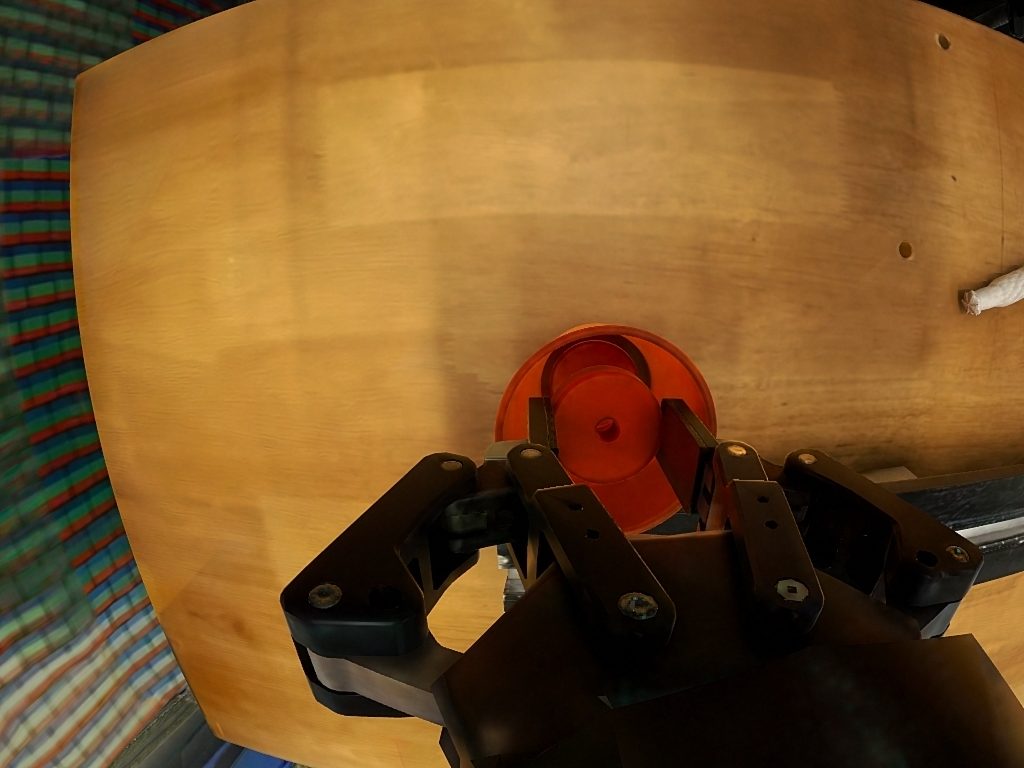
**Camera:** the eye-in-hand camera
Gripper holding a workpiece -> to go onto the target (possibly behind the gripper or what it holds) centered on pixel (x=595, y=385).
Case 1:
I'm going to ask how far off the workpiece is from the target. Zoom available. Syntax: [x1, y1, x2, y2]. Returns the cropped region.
[480, 280, 720, 520]
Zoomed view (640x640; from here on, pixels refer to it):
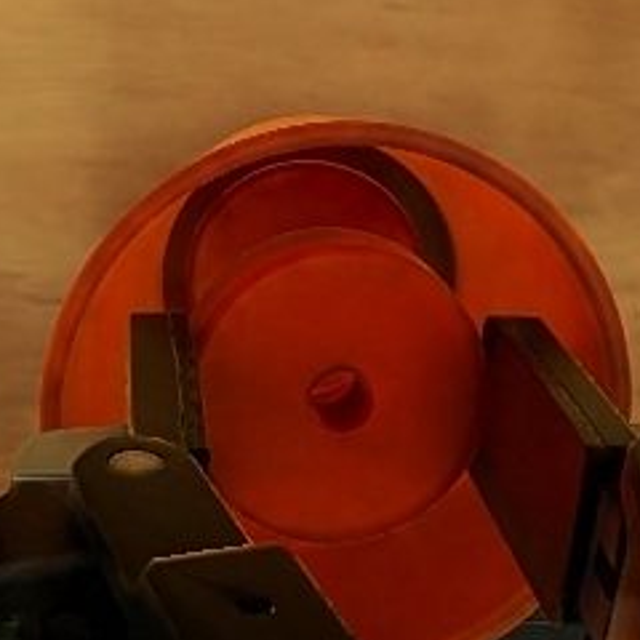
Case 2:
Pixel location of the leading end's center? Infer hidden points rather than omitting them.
(325, 375)
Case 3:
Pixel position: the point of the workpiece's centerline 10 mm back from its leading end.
(340, 396)
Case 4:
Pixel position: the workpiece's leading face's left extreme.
(176, 402)
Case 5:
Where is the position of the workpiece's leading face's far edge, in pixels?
(345, 514)
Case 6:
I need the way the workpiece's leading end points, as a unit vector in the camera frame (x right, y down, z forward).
[-0.01, -0.18, 0.98]
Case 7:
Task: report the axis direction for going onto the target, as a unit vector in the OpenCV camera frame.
[0.11, -0.25, 0.96]
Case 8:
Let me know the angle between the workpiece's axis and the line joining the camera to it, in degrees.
18 degrees
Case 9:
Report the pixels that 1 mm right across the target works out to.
6.5
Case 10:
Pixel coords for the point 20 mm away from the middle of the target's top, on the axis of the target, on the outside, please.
(312, 316)
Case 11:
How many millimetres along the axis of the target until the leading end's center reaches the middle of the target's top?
Can't tell exactly from nearly end-on: about 27 to 50 mm. A look from the side would settle it.
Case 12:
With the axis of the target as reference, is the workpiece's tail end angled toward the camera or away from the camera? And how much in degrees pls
toward, 3 degrees
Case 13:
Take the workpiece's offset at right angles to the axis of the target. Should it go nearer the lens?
Yes
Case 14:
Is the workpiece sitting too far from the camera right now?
Yes
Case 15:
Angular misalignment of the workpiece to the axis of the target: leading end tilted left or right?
left
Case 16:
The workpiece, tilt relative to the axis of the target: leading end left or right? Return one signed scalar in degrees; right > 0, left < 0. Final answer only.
-8
